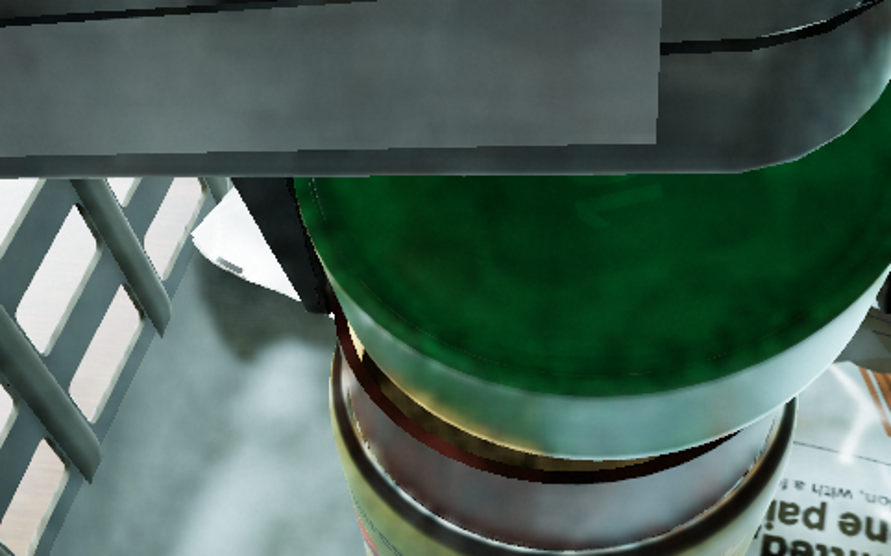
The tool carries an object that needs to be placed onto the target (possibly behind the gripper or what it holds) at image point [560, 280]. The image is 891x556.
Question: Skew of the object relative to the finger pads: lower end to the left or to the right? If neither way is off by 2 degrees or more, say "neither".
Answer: neither

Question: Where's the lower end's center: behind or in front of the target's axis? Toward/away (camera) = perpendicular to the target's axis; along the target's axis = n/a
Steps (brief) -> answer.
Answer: Lower end at (591, 206), target at (560, 280)
Gap along the axis ≈ 9.1 mm
Pushed straight on, it lands at (586, 253)
Its miss has a component of 28.6 px away from the viewer
Scale that way ≈ 6.03 px/mm
Offset = 28.6 / 6.03 = 4.7 mm
Answer: Behind

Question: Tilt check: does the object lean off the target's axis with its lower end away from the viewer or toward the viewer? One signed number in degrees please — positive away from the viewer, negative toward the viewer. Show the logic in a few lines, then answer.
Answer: If it were straight, the object would be seen about 42° from end-on
It's seen about 32° from end-on
Its top leans 42 - 32 = 10° toward the viewer, so its lower end points away from the viewer
Answer: 10

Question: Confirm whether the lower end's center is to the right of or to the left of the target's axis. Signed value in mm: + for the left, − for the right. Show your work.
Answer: Lower end at (591, 206), target at (560, 280)
Gap along the axis ≈ 9.1 mm
Pushed straight on, it lands at (586, 253)
Its miss has a component of 23.9 px to the right
Scale that way ≈ 7.96 px/mm
Offset = 23.9 / 7.96 = 3.0 mm
Answer: -3.0
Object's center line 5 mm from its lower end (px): (592, 183)
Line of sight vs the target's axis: 38 degrees
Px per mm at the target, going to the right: 8.0
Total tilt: 11 degrees
